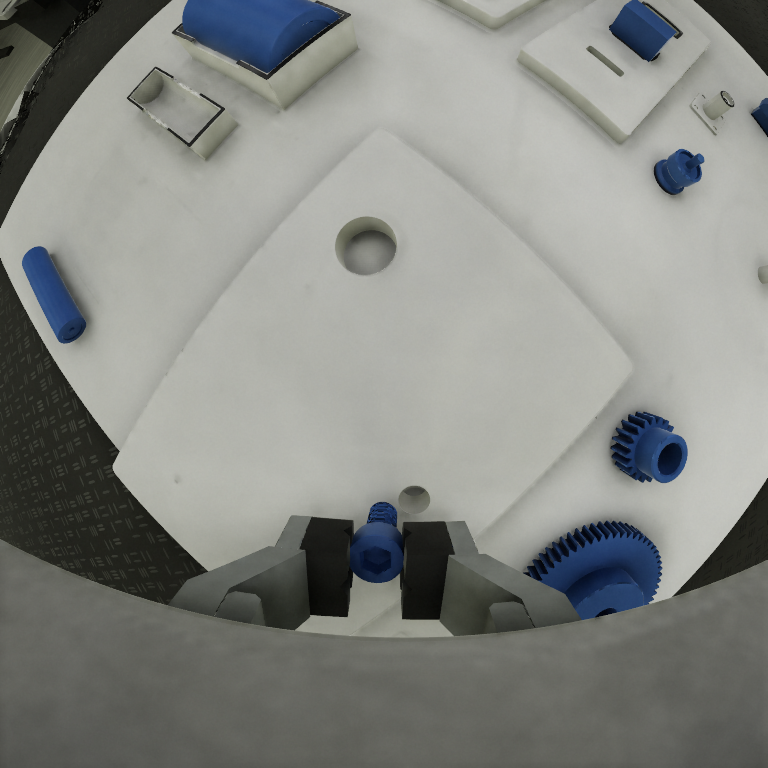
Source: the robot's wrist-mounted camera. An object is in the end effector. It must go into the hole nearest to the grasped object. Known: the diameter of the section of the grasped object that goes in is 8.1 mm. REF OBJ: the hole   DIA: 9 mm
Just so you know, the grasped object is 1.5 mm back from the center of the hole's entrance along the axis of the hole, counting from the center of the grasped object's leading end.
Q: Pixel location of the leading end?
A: [383, 514]

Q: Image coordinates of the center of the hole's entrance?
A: [414, 500]

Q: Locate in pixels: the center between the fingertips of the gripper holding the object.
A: [377, 542]

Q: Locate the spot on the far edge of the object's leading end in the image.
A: [382, 526]

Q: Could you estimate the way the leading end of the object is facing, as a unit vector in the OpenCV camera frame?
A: [0.06, -0.04, 1.00]

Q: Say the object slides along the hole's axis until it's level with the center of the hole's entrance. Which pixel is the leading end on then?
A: [383, 511]

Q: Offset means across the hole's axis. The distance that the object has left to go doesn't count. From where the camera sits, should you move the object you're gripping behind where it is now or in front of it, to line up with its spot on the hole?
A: In front

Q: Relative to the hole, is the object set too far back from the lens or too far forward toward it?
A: Too far back from the lens, 4 mm.

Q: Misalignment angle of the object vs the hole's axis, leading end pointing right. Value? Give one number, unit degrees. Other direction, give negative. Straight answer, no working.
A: 0

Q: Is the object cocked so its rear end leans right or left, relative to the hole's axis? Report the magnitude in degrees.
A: 0°

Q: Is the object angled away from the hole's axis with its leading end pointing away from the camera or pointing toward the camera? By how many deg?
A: 4° away

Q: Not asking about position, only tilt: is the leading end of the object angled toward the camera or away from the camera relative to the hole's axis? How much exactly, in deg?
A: 4° away
